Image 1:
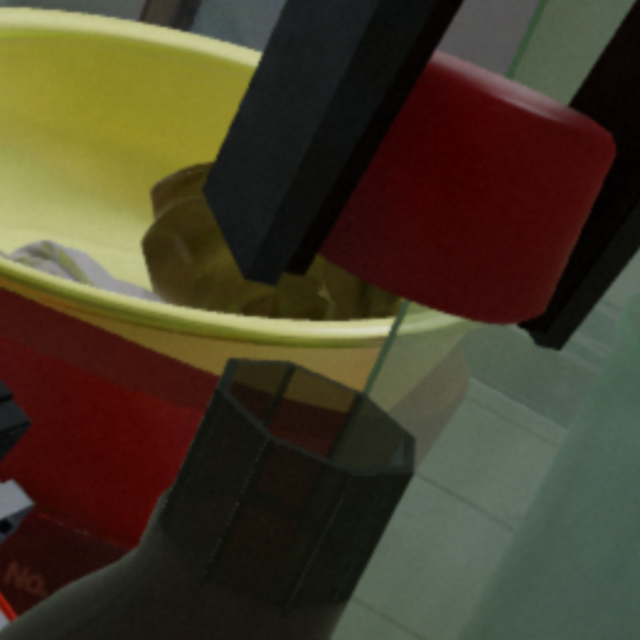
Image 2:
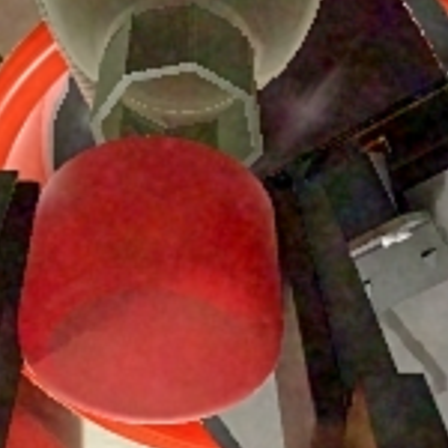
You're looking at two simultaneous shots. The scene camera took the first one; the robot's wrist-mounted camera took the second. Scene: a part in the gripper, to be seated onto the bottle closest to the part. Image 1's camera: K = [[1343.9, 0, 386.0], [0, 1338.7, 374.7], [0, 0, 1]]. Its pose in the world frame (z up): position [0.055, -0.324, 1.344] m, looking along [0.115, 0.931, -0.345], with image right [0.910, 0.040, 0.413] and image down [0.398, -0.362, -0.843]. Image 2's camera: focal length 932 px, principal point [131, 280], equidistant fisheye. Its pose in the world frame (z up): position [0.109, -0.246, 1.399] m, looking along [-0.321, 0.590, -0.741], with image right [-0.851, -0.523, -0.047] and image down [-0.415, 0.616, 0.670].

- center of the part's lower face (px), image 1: [408, 270]
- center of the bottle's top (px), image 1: [320, 413]
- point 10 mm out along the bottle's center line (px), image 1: [355, 339]
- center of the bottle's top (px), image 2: [176, 137]
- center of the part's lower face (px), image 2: [155, 220]
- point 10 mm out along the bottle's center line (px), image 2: [176, 177]
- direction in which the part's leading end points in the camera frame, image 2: [0.05, -0.73, 0.68]
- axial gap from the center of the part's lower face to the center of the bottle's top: 19.5 mm
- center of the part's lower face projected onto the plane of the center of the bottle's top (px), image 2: [158, 139]
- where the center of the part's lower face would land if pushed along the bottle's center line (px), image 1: [338, 414]

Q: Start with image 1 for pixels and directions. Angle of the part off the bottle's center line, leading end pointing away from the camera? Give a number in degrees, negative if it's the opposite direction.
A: -4.0

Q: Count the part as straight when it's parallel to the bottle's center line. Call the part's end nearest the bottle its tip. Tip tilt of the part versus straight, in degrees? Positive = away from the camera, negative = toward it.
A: -4.0°
